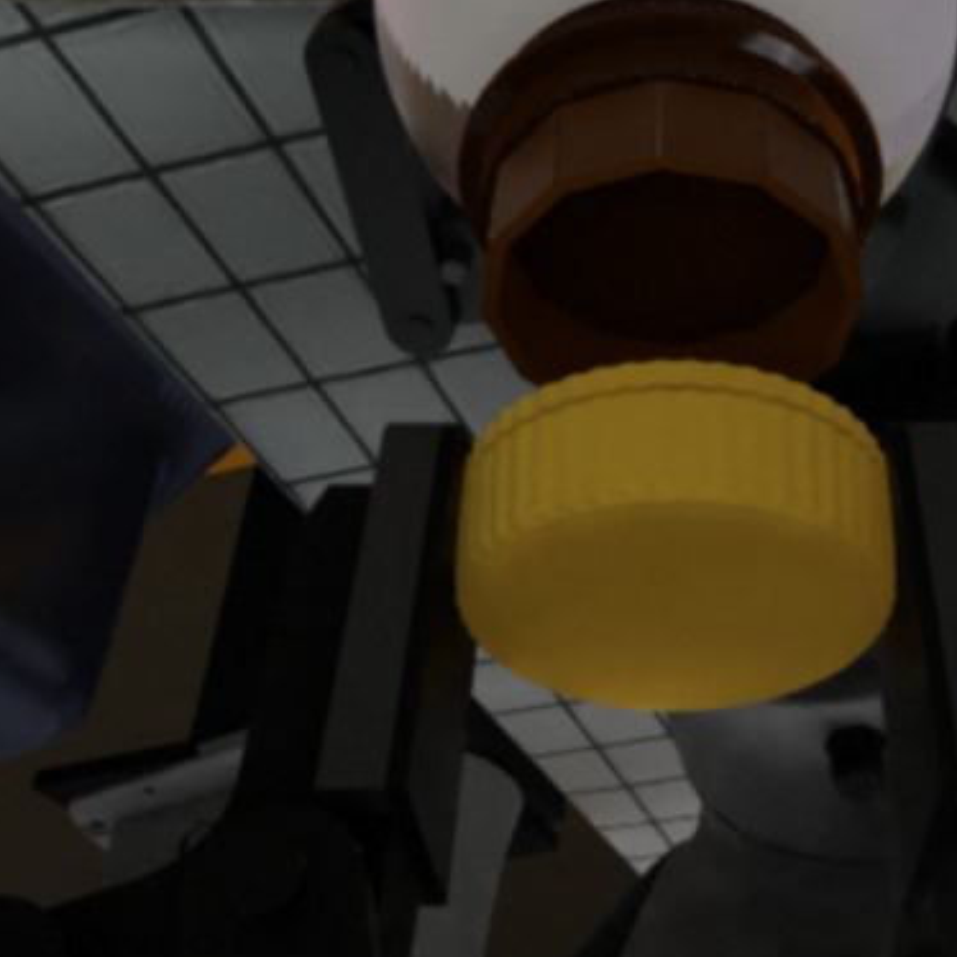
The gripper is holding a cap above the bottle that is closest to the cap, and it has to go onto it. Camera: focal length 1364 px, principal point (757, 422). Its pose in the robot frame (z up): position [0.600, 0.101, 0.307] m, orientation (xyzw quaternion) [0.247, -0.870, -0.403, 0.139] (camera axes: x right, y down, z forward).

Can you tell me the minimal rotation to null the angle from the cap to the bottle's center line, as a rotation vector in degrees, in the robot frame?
[2, 1, 0]
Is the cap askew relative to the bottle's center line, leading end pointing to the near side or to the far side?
near side
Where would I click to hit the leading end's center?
(678, 493)
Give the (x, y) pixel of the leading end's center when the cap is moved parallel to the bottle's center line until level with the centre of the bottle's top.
(677, 421)
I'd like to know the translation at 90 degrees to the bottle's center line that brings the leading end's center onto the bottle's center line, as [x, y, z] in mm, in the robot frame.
[8.4, -13.6, 0.0]
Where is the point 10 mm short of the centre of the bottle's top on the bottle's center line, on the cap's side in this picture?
(673, 392)
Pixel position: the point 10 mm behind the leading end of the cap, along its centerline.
(677, 585)
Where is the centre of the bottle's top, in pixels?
(672, 307)
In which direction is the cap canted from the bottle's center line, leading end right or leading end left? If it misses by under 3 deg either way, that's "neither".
neither
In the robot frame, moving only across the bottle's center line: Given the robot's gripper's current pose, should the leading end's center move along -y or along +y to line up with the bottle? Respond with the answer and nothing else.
-y
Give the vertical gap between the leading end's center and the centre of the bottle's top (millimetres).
8.8 mm
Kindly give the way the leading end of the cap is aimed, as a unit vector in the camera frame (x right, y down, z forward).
[-0.03, -0.80, 0.61]
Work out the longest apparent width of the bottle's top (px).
382 px
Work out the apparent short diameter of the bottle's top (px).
267 px
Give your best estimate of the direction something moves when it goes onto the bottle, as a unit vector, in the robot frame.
[0.00, 0.00, -1.00]
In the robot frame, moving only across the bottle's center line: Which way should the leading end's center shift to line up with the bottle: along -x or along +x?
+x
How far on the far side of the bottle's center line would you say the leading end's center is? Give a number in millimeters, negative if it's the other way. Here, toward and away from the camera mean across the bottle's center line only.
15.9
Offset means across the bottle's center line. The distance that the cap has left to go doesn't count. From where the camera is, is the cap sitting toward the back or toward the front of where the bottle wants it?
back
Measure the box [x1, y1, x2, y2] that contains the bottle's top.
[482, 158, 863, 427]
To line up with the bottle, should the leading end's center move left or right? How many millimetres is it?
left, 0.3 mm
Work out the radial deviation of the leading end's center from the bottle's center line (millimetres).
15.9 mm
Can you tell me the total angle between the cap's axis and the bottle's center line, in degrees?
2.3 deg
